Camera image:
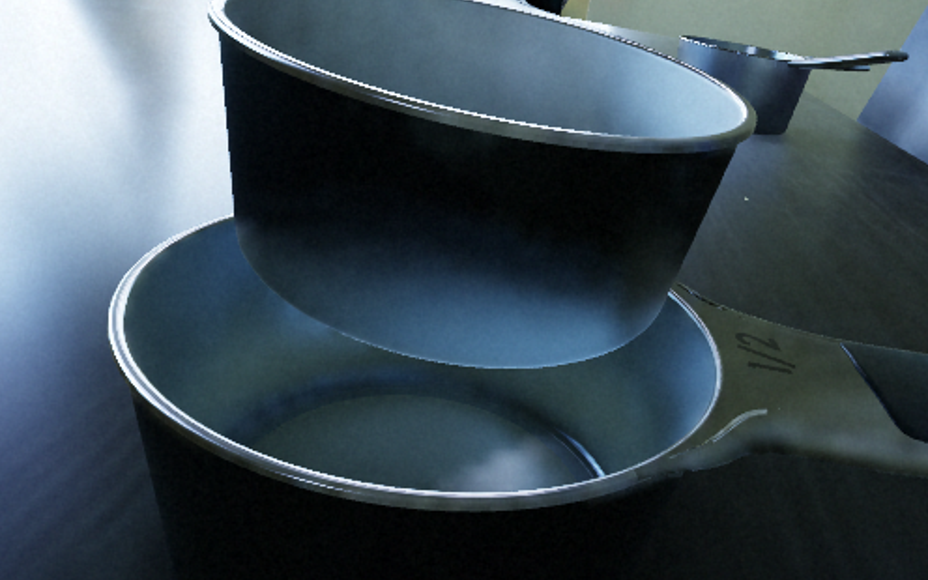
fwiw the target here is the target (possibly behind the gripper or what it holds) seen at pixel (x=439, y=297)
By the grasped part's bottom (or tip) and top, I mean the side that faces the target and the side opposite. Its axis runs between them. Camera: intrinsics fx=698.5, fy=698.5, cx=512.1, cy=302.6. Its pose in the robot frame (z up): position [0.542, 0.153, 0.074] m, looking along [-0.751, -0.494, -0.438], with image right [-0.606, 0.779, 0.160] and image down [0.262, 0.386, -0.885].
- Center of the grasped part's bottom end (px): [458, 248]
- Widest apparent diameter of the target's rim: 592 px
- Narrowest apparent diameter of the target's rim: 279 px
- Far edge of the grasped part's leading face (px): [467, 175]
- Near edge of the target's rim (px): [410, 487]
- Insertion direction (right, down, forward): [-0.16, 0.88, 0.44]
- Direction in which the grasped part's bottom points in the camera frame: [-0.20, 0.84, 0.50]
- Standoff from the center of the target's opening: 4.8 mm
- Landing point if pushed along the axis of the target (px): [453, 281]

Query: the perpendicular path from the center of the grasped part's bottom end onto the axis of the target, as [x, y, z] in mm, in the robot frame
[4.9, 2.1, 0.0]

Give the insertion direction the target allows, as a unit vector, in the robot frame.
[0.00, 0.00, -1.00]

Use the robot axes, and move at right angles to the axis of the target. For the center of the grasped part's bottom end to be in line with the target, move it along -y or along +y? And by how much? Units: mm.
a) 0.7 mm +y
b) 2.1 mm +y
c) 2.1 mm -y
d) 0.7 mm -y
b

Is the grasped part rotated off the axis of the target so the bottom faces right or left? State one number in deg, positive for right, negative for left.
-2

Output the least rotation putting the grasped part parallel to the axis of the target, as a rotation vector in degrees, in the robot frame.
[5, -2, 0]

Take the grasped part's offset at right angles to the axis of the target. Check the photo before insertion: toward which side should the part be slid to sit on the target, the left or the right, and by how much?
The left, 1.5 mm

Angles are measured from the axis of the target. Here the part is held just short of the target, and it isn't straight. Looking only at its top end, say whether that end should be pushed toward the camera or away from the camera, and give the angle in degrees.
Away from the camera, 5°

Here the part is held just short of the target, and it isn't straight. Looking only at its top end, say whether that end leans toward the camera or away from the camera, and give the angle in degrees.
Toward the camera, 5°

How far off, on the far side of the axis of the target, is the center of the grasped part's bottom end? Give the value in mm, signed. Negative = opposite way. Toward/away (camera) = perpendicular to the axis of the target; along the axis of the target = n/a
+5.1
